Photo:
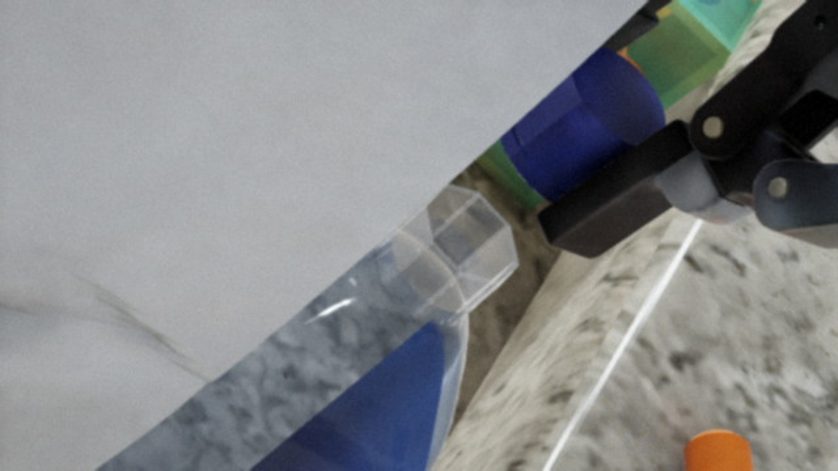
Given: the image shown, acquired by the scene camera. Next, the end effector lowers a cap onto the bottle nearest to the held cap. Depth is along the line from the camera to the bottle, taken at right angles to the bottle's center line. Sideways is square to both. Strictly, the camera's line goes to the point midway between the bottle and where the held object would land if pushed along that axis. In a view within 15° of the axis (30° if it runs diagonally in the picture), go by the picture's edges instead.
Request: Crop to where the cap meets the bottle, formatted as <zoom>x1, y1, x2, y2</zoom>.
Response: <zoom>340, 50, 650, 360</zoom>
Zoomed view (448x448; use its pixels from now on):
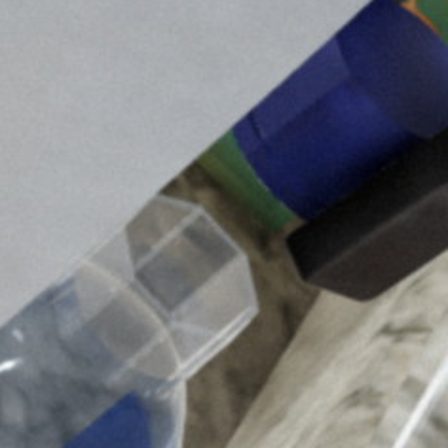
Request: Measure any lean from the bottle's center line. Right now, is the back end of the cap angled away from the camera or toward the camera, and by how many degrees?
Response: Away from the camera, 2 degrees
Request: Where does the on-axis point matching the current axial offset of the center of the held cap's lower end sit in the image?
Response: (297, 170)
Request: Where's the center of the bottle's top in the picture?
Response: (188, 266)
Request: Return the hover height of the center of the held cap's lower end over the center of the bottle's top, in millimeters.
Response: 26 mm
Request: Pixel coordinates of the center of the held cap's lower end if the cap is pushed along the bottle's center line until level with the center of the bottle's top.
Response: (198, 246)
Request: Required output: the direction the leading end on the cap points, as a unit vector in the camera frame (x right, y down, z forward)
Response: [-0.61, 0.53, 0.59]
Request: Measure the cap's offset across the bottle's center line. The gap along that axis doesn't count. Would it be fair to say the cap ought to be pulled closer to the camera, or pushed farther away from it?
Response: pulled
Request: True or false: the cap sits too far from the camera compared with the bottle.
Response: True
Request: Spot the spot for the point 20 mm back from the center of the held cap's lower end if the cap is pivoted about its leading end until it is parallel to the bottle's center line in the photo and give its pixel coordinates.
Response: (393, 74)
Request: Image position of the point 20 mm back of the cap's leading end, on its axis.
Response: (397, 73)
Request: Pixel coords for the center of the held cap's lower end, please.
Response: (307, 150)
